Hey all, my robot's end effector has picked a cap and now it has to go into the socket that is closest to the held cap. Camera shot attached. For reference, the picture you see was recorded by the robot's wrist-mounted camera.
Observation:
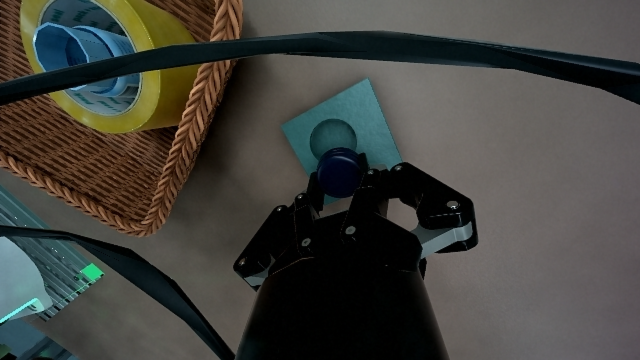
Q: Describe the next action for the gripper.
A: Swing the cap's back end 11 degrees up in the image, pivoting on its leading end. Move the cap 8.2 mm left and 22.8 mm up in the image. Then slide it straight in.
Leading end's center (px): [340, 168]
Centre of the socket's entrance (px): [333, 143]
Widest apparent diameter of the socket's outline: 48 px
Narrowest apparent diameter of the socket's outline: 47 px
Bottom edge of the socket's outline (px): [332, 165]
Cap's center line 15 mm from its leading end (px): [340, 176]
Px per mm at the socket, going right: 1.0
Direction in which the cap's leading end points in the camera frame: [0.08, -0.53, 0.85]
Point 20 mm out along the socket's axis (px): [332, 147]
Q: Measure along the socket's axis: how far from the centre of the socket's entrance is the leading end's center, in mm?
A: Hard to tell when looking along the axis: probably 6 to 28 mm. A look from the side would help.
